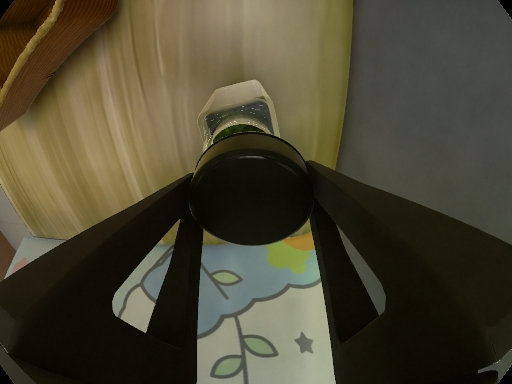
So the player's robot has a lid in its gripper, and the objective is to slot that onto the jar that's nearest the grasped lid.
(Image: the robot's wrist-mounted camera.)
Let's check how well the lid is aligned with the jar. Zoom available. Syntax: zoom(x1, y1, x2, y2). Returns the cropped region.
zoom(180, 80, 350, 250)
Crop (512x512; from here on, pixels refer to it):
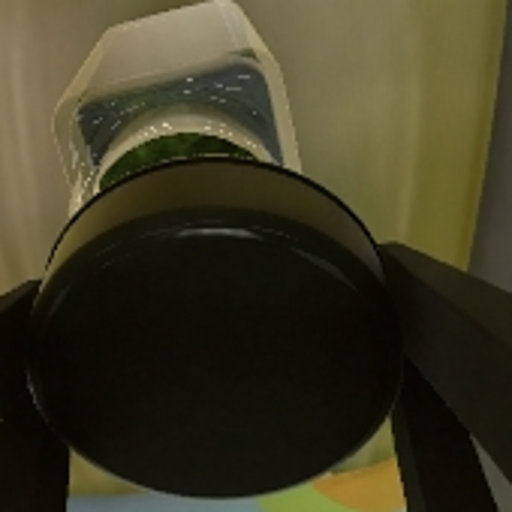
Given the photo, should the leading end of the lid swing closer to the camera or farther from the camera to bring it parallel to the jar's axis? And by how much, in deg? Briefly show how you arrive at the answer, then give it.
If it were straight, the lid would be seen about 35° from end-on
It's seen about 37° from end-on
Its tail end leans 37 - 35 = 2° farther from the camera, so its leading end points closer to the camera
Answer: Farther, 2°
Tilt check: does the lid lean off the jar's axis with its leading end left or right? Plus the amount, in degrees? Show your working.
Leading end at (215, 316)
10 mm back along its center line: (214, 370)
If it were straight, that would be at (219, 367)
The difference has a component of 5.2 px left
At about 8.9 px/mm, that's 5.2 / 8.9 = 0.6 mm
Its tail end leans asin(0.6 / 10) = 3° that way, so its leading end points right
Answer: Right, 3°
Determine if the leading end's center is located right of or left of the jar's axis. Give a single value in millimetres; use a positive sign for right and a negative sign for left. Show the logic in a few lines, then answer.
Leading end at (215, 316), jar at (186, 232)
Gap along the axis ≈ 23.1 mm
Pushed straight on, it lands at (209, 231)
Its miss has a component of 23.1 px right
Scale that way ≈ 6.47 px/mm
Offset = 23.1 / 6.47 = 3.6 mm
Answer: 3.6
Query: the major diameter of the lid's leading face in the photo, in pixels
345 px
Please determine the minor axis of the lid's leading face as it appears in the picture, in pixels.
281 px
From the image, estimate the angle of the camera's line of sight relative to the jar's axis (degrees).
27°
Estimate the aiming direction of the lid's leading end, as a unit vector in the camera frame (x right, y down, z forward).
[0.00, -0.63, 0.78]
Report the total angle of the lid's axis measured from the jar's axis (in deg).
4°
